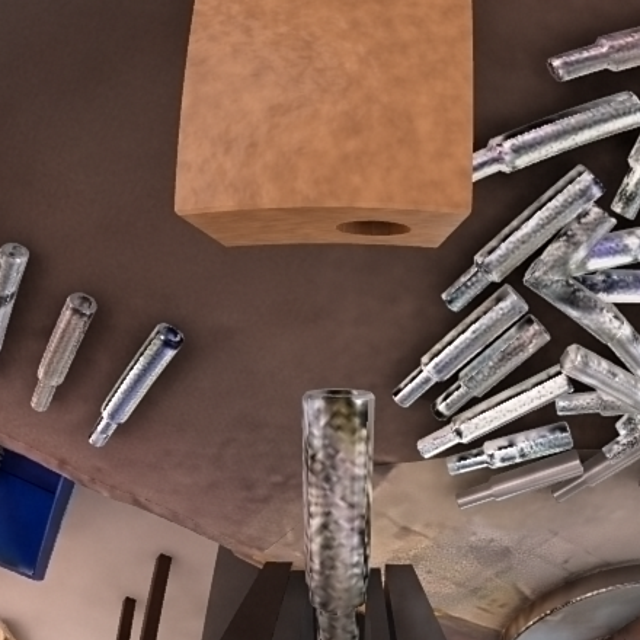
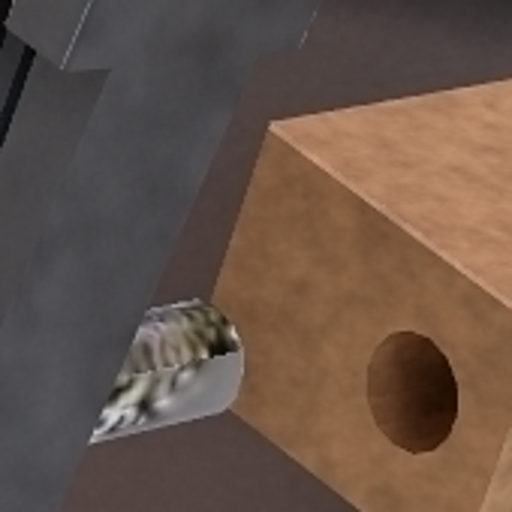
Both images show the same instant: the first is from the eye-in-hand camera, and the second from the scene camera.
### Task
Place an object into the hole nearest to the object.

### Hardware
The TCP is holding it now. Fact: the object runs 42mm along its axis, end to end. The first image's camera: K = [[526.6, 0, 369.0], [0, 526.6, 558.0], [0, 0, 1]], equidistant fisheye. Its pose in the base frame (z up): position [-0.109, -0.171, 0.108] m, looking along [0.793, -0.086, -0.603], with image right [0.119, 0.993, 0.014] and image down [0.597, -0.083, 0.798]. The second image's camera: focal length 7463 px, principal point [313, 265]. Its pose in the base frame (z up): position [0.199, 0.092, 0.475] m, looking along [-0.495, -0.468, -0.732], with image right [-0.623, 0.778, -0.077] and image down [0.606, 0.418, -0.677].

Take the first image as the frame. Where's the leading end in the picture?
[338, 392]
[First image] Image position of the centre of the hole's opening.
[373, 228]
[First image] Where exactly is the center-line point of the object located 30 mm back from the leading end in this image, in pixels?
[337, 606]
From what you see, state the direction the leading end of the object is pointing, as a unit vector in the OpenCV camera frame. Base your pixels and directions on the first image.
[0.02, -0.91, -0.42]
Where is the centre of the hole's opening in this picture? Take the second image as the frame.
[411, 392]
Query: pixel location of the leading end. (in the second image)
[205, 356]
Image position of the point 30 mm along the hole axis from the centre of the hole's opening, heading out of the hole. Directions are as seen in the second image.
[143, 451]
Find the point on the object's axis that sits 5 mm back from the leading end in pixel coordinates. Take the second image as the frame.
[159, 367]
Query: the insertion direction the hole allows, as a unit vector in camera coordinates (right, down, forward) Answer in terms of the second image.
[0.68, -0.14, 0.72]
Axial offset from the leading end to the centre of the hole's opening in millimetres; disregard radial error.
21.6 mm
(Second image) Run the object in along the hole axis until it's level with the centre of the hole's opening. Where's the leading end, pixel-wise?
[396, 316]
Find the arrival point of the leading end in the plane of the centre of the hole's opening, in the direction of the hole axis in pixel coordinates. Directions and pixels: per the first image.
[342, 220]
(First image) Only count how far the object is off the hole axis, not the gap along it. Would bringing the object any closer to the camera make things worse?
Yes
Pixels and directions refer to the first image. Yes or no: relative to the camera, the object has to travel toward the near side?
No
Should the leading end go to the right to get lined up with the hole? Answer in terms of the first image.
yes
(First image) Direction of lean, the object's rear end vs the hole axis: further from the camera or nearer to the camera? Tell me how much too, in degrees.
further, 1°
